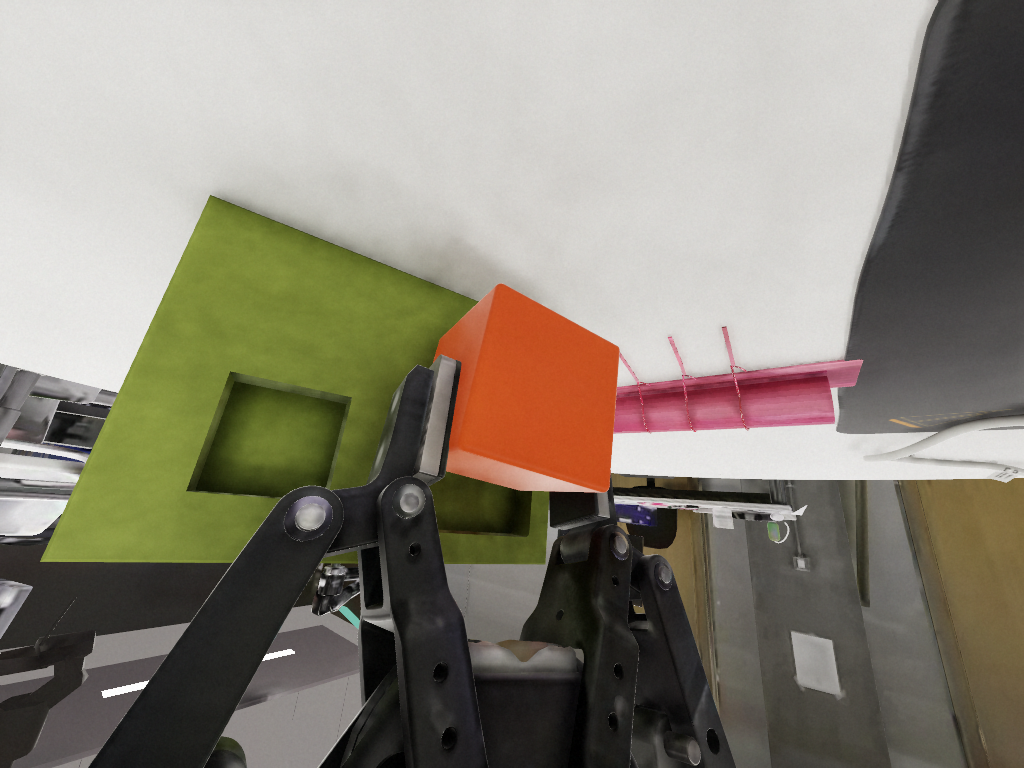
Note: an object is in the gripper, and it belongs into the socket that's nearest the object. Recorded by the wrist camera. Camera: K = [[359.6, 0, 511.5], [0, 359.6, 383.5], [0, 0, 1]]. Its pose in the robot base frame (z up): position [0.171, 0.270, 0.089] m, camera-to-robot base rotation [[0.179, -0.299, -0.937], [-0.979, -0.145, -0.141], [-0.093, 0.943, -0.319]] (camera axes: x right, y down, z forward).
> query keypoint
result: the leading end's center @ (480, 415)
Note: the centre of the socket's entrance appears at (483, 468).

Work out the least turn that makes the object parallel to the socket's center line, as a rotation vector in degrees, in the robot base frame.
[0, 0, -1]
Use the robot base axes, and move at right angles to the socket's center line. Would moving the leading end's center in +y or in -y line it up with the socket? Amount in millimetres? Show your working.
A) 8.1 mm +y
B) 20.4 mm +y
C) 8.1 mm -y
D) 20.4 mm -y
Move down in the image ≈ 21.6 mm, along [-0.12, -0.31, 0.94]
Move away from the camera ≈ 1.6 mm, along [-0.35, -0.88, -0.33]
y: 21.6 × -0.31 + 1.6 × -0.88 = -8.1 mm
=> C
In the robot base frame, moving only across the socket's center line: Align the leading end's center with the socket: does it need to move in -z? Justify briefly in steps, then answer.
Move down in the image ≈ 21.6 mm, along [-0.12, -0.31, 0.94]
Move away from the camera ≈ 1.6 mm, along [-0.35, -0.88, -0.33]
z: 21.6 × 0.94 + 1.6 × -0.33 = 19.8 mm
=> no
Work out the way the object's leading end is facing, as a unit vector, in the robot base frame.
[-0.93, 0.36, 0.01]
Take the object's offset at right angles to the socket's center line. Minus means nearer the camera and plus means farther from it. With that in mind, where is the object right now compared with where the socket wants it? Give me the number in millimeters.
-1.6 mm
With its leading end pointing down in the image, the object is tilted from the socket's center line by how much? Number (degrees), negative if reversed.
1
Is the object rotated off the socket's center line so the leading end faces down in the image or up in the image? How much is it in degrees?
1° down
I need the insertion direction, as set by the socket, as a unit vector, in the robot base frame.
[-0.93, 0.37, 0.00]
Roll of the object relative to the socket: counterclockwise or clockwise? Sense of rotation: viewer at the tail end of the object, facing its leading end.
clockwise
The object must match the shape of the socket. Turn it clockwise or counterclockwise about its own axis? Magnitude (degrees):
6° counterclockwise
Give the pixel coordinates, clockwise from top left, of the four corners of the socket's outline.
(435, 396), (537, 420), (528, 537), (412, 531)
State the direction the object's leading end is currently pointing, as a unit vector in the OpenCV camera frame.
[-0.52, 0.24, 0.82]
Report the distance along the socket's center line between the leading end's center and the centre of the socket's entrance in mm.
8.9 mm
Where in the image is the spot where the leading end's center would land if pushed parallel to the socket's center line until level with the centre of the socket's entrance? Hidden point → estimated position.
(470, 418)
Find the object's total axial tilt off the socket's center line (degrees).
1
